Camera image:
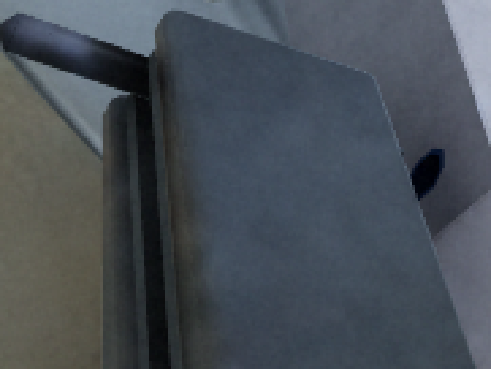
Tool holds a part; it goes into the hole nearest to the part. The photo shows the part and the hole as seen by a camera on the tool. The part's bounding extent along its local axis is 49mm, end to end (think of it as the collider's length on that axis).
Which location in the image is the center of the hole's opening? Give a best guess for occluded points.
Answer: [424, 175]
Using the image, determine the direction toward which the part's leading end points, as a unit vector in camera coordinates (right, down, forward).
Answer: [0.83, 0.30, 0.47]
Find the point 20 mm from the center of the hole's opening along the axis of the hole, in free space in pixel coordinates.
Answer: [288, 110]
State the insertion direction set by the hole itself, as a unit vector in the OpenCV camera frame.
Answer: [0.76, 0.38, 0.53]
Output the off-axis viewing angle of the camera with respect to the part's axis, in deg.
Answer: 59°
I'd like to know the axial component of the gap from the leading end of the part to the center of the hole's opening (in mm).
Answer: 1 mm
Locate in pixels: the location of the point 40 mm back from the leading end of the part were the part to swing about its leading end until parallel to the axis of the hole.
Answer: [103, 23]
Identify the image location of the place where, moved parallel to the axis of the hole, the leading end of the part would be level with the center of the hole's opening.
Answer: [412, 171]
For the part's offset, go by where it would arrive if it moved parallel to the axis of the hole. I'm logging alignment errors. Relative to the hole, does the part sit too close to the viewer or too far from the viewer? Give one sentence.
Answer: It sits too far from the viewer.
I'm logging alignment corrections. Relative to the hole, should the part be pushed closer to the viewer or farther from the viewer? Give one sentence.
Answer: It should be pushed closer to the viewer.
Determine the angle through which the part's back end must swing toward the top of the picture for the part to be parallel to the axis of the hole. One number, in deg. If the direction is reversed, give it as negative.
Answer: 6
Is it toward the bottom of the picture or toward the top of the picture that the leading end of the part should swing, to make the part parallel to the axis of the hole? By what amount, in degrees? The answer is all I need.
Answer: down, 6°
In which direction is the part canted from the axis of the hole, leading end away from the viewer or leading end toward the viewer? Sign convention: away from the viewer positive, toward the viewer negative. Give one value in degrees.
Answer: -4
